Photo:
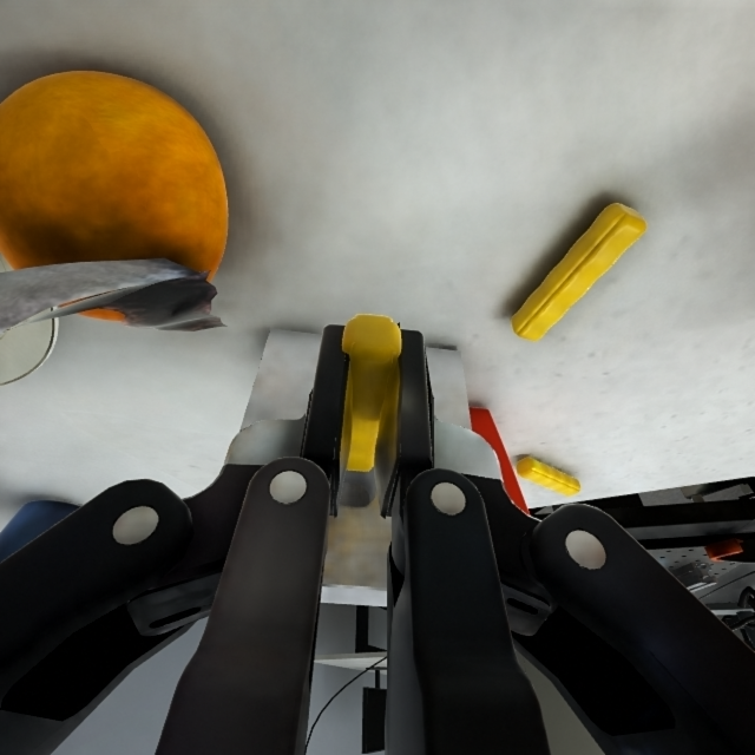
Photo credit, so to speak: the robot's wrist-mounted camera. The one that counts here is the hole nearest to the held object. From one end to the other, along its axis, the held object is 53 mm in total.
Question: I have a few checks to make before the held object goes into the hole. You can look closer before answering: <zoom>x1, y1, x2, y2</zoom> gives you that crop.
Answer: <zoom>260, 340, 490, 570</zoom>
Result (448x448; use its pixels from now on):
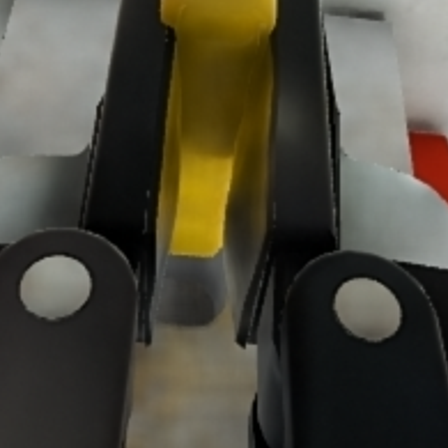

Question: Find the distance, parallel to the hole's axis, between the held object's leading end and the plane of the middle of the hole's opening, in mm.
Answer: 9 mm

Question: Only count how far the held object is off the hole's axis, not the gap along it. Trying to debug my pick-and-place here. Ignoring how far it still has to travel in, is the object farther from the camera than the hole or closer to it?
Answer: Farther

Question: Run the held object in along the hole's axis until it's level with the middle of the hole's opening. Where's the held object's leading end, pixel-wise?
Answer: [186, 248]

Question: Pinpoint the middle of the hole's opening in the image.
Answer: [182, 278]

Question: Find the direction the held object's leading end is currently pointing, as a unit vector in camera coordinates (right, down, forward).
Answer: [-0.11, 0.64, 0.76]

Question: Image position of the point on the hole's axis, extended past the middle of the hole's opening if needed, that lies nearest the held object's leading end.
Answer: [187, 254]

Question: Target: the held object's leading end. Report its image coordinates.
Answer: [191, 222]
